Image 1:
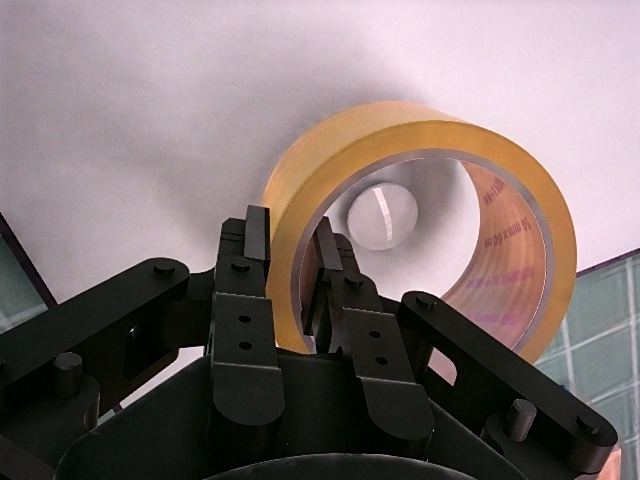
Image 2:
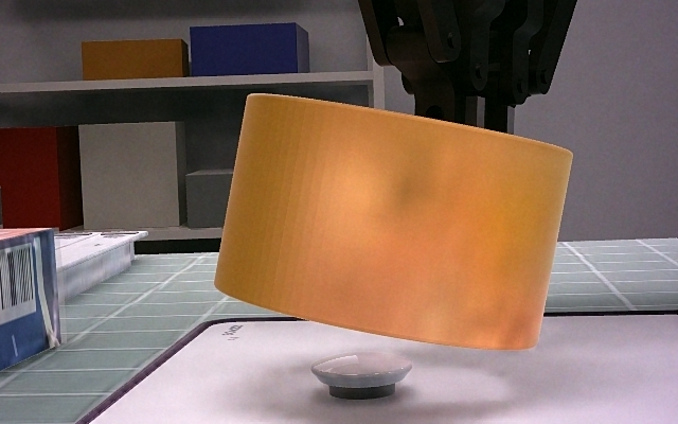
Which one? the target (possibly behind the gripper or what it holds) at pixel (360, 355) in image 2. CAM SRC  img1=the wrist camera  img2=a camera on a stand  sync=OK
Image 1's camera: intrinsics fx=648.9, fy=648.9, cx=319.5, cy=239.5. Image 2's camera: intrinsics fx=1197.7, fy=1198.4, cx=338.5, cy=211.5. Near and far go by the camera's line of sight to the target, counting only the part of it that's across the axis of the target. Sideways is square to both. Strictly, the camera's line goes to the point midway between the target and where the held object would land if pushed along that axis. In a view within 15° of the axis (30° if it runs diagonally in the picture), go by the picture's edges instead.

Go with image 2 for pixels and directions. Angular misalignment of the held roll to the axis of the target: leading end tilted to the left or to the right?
left
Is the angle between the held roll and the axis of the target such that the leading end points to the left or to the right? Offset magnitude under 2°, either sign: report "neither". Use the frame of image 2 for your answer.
left
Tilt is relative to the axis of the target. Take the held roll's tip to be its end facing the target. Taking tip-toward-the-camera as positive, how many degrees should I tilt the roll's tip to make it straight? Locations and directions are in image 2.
-3 degrees
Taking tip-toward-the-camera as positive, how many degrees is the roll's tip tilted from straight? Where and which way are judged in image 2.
3 degrees
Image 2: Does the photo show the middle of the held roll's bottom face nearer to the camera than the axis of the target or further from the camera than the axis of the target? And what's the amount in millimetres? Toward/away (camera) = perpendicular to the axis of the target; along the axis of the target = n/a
3 mm further
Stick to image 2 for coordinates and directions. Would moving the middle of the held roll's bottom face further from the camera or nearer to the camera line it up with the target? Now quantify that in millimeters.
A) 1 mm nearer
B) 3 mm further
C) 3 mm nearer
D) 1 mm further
C
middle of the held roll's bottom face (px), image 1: x=384, y=228
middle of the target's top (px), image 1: x=385, y=221
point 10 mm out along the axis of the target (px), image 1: x=394, y=232
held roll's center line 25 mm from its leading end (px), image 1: x=400, y=249
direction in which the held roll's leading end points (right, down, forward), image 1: [-0.12, -0.30, 0.95]
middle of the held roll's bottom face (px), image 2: x=374, y=314
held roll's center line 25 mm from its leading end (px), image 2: x=390, y=229
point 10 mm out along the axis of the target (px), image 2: x=359, y=320
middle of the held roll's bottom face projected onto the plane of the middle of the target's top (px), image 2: x=375, y=352
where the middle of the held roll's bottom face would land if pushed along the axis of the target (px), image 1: x=374, y=215
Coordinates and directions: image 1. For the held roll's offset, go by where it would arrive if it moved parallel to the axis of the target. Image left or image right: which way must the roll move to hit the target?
Image right
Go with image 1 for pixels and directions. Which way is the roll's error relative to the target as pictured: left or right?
Left
